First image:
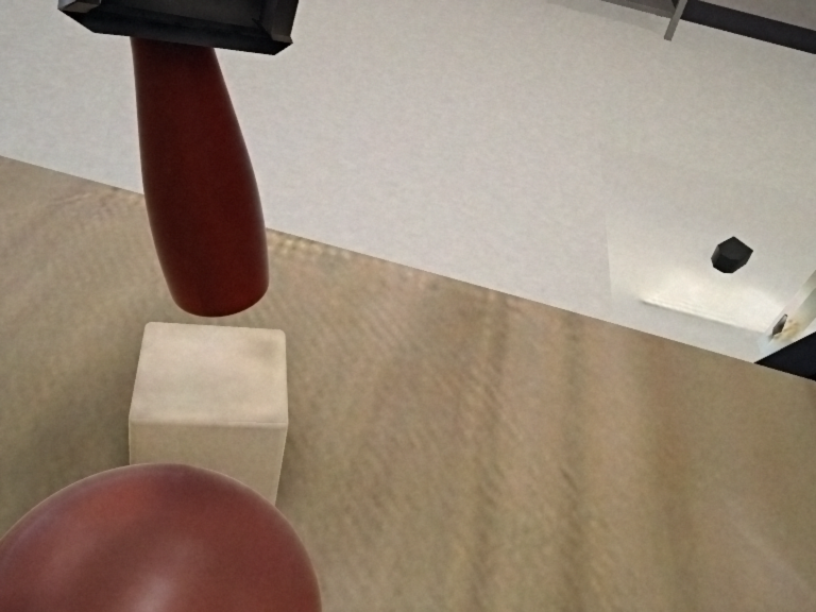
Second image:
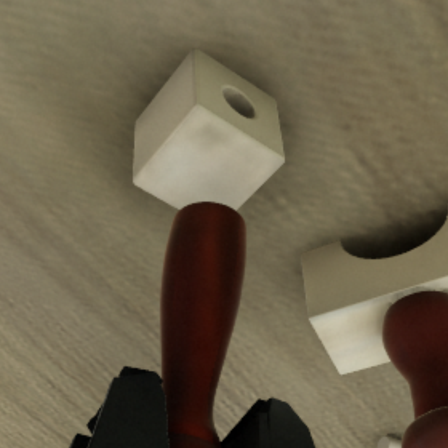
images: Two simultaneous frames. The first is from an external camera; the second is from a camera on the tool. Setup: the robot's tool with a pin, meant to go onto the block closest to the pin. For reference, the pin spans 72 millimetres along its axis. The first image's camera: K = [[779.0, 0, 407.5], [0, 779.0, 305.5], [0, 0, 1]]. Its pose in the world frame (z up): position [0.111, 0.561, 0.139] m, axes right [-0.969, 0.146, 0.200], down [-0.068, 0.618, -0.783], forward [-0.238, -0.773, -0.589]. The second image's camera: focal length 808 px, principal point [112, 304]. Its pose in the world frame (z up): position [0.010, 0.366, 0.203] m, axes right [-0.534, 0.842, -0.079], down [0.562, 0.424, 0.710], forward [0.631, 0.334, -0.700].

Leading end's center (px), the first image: [221, 287]
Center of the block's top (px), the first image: [214, 367]
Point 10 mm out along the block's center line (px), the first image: [216, 329]
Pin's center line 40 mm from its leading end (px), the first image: [179, 82]
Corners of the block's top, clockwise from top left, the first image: [145, 318], [285, 327], [289, 422], [127, 417]
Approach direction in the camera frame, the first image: [-0.20, 0.78, 0.59]
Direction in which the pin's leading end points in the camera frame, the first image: [0.00, 0.76, 0.65]
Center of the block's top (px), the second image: [207, 174]
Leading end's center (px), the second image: [209, 224]
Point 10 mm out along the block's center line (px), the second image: [207, 197]
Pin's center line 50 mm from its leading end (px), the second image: [185, 409]
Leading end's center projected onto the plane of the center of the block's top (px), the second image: [209, 174]
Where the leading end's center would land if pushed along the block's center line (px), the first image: [215, 369]
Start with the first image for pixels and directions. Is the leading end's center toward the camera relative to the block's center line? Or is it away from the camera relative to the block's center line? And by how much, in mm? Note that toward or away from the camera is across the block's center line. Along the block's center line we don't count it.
Toward, 0.4 mm
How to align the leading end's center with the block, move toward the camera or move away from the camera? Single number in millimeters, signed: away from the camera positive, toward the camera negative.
+0.4
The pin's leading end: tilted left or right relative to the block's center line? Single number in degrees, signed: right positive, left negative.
+12
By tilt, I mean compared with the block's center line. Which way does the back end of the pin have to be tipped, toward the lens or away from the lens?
Away from the lens
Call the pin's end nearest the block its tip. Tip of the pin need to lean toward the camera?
Yes
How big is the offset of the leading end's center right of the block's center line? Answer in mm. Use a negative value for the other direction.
+0.3
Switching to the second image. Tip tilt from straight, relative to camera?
11° toward the camera.
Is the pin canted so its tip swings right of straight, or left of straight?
Right
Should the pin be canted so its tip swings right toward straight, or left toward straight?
Left
